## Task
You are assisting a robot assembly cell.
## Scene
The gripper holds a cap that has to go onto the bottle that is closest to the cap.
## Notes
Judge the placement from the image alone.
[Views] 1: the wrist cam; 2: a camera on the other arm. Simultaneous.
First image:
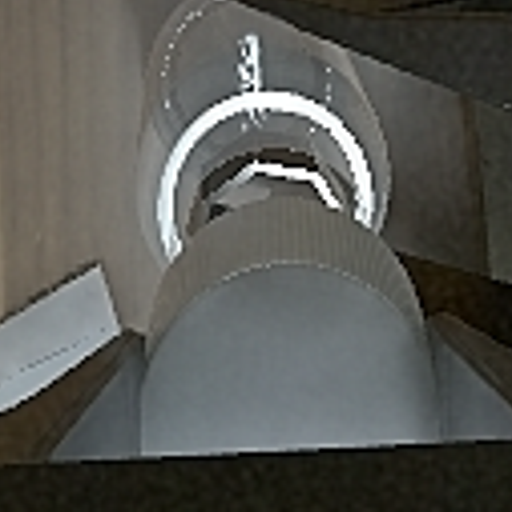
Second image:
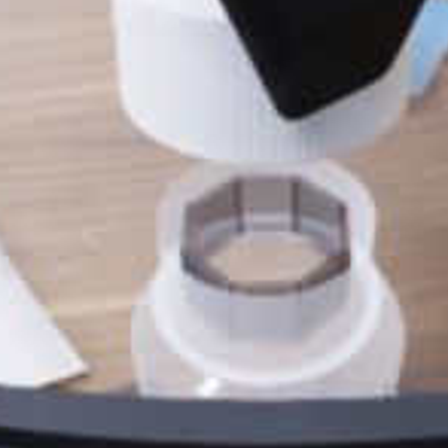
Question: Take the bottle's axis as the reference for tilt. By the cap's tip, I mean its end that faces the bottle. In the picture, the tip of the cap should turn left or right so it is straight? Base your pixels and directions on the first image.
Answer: left

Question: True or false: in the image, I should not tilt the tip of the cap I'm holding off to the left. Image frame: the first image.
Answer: False

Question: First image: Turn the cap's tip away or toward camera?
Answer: toward

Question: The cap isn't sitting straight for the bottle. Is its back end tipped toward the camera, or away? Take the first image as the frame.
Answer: Toward
